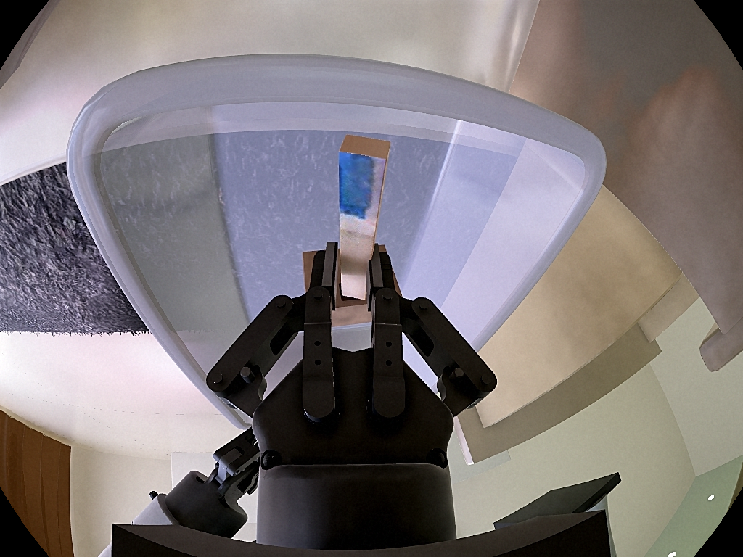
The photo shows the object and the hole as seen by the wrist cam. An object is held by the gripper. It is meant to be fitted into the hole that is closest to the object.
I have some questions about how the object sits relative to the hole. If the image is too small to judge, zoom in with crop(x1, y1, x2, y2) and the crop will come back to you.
crop(290, 180, 410, 300)
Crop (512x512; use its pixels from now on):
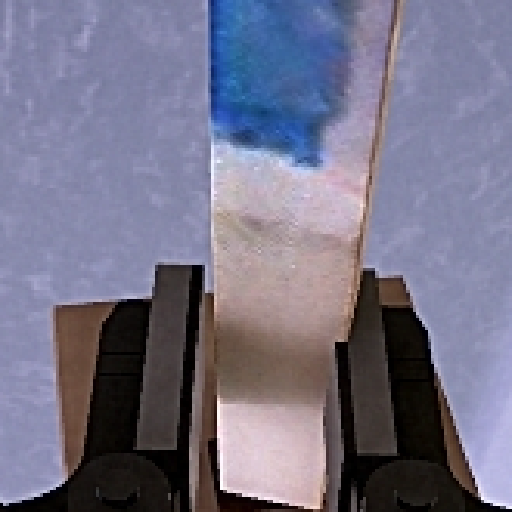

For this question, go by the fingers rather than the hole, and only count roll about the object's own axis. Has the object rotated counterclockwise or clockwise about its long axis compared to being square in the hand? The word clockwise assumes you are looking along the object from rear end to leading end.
Clockwise

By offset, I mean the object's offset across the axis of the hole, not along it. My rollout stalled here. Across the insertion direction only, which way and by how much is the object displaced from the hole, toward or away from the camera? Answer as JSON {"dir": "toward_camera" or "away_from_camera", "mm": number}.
{"dir": "toward_camera", "mm": 3}

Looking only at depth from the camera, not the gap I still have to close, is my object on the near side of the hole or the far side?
It's on the near side.

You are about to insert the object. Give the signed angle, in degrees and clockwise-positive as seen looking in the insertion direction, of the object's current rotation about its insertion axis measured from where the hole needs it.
+21°

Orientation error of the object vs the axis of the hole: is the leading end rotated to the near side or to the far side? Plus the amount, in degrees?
Far side, 14 degrees
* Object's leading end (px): (276, 471)
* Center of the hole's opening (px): (277, 469)
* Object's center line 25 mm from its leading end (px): (281, 407)
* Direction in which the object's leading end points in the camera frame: [-0.08, 0.45, 0.89]
